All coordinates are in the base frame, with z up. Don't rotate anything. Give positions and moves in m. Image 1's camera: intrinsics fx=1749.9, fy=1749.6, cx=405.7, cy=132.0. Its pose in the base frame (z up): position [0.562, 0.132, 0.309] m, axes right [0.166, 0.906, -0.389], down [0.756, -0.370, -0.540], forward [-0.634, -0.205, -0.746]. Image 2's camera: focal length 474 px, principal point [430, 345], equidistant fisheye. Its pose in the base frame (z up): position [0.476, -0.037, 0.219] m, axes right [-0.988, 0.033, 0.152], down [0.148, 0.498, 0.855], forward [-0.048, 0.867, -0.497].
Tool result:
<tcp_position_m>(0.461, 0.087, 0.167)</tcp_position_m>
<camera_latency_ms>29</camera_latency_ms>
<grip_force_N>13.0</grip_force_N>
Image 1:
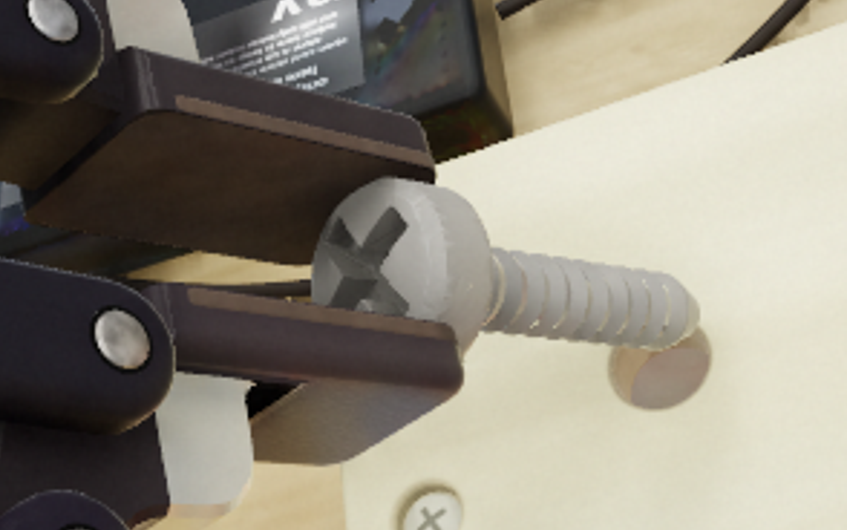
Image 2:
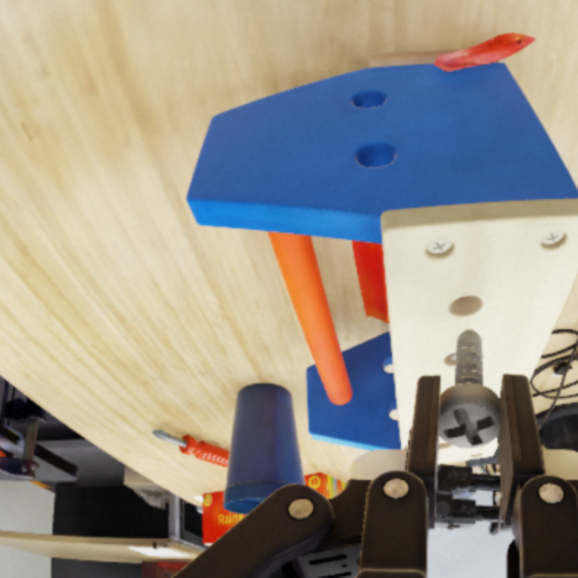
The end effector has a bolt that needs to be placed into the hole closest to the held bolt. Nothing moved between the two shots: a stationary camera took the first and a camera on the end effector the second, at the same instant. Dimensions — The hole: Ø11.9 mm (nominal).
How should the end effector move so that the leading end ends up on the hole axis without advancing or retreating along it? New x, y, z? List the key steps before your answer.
Now at (0.461, 0.087, 0.167)
Move by (0.000, -0.005, 0.000)
x: 0.461 + 0.000 = 0.461
y: 0.087 - 0.005 = 0.082
z: 0.167 + 0.000 = 0.167
So: (0.461, 0.082, 0.167)
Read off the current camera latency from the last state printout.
29 ms
